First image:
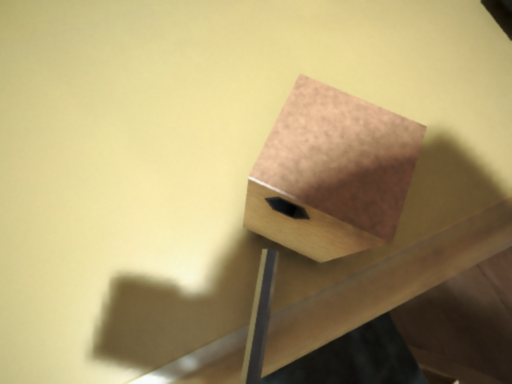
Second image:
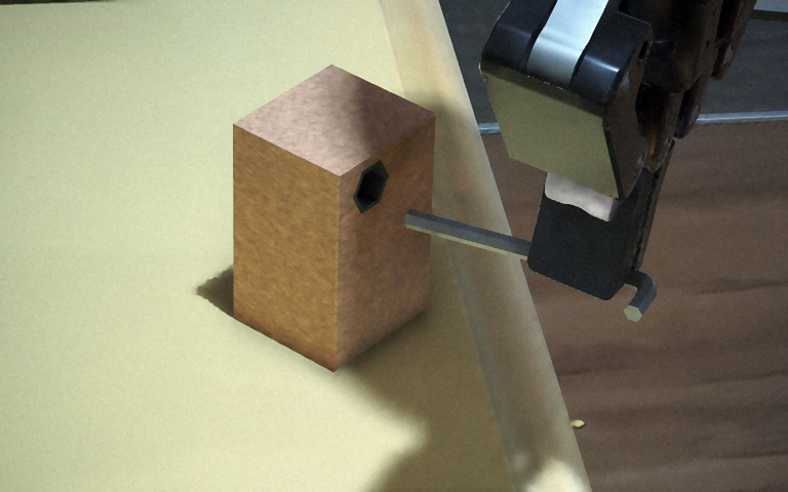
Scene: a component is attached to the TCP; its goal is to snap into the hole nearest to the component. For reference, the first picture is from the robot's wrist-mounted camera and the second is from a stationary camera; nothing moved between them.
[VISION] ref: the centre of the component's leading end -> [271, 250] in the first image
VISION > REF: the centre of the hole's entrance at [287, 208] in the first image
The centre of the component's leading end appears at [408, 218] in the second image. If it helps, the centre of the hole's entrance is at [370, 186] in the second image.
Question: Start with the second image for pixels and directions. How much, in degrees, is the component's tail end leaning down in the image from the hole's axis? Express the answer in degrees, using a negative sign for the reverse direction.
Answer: -10

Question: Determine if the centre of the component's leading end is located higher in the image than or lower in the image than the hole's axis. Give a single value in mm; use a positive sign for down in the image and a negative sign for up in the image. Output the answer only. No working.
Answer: 2.6

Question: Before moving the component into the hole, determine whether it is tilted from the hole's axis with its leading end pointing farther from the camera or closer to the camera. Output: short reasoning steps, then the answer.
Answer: If it were straight, the component would be seen about 59° from end-on
It's seen about 69° from end-on
Its tail end leans 69 - 59 = 10° farther from the camera, so its leading end points closer to the camera
=> Closer

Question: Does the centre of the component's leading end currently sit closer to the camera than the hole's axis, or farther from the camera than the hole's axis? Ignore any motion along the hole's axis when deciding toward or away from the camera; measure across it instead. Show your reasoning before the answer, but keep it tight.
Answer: The second image: leading end at [408, 218], hole at [370, 186]
The first image: leading end at [271, 250], hole at [287, 208]
Let g be the gap along the axis, d the offset away from the second image's camera, and s the offset downward in the second image
s ≈ 2.6 mm
In the second image it looks 10.8 mm out along the axis: 0.85 g + 0.52 d = 10.8
In the first image it looks 0.5 mm across the axis (right is positive): 0.71 d - 0.7 s = 0.5
Solving: g = 10.7 mm, d = 3.3 mm
=> Farther
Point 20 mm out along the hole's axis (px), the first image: [254, 284]
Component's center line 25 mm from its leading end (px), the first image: [253, 360]
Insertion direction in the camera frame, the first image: [0.41, -0.86, 0.31]
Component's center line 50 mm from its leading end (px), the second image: [611, 273]
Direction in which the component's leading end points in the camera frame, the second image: [-0.90, -0.25, 0.35]
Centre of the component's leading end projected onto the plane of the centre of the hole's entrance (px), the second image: [372, 200]
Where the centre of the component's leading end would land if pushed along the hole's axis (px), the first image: [286, 213]
